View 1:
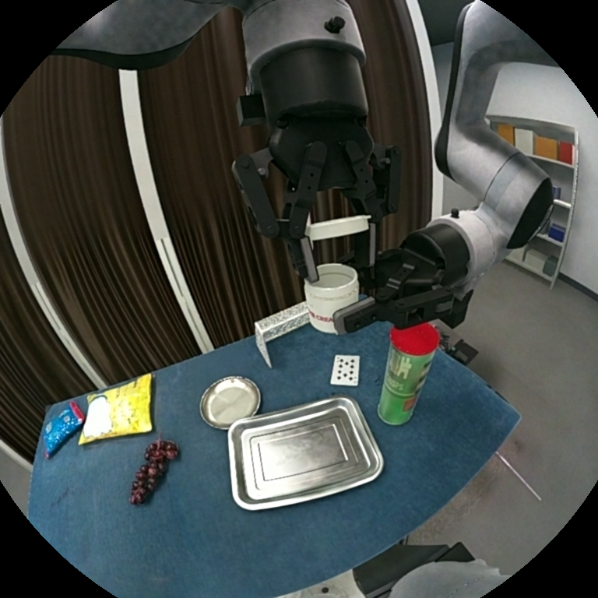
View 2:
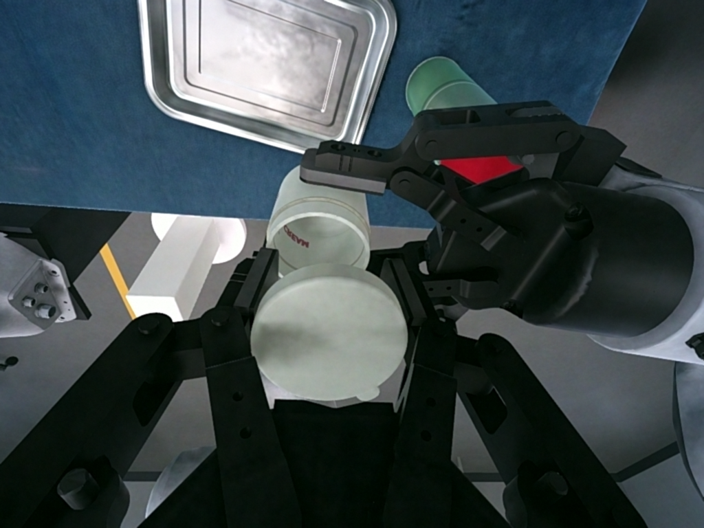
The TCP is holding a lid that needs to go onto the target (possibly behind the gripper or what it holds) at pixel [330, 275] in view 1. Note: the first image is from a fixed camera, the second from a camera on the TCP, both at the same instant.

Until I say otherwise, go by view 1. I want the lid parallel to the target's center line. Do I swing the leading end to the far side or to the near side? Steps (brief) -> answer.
If it were straight, the lid would be seen about 72° from end-on
It's seen about 85° from end-on
Its back end leans 85 - 72 = 13° to the far side, so its leading end points to the near side
Answer: Far side

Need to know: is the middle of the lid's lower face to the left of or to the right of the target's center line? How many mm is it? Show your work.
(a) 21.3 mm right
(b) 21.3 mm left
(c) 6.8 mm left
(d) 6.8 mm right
Leading end at (335, 233), target at (330, 275)
Gap along the axis ≈ 36.2 mm
Pushed straight on, it lands at (338, 274)
Its miss has a component of 7.9 px right
Scale that way ≈ 1.17 px/mm
Offset = 7.9 / 1.17 = 6.8 mm
Answer: d

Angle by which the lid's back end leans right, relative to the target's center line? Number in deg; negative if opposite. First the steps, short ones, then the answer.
Leading end at (335, 233)
10 mm back along its center line: (333, 221)
If it were straight, that would be at (334, 221)
The difference has a component of 1.3 px left
At about 1.28 px/mm, that's 1.3 / 1.28 = 1.0 mm
Its back end leans asin(1.0 / 10) = 6° that way, so its leading end points right
Answer: -6

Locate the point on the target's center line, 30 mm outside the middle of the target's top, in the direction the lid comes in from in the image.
(327, 242)

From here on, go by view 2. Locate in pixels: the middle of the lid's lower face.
(330, 327)

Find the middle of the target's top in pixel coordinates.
(318, 256)

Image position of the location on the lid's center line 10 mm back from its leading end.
(330, 346)

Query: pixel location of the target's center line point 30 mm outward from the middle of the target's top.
(313, 308)

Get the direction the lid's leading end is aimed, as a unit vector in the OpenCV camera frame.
[-0.07, -0.46, 0.89]

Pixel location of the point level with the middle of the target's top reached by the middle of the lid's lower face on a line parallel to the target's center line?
(332, 261)
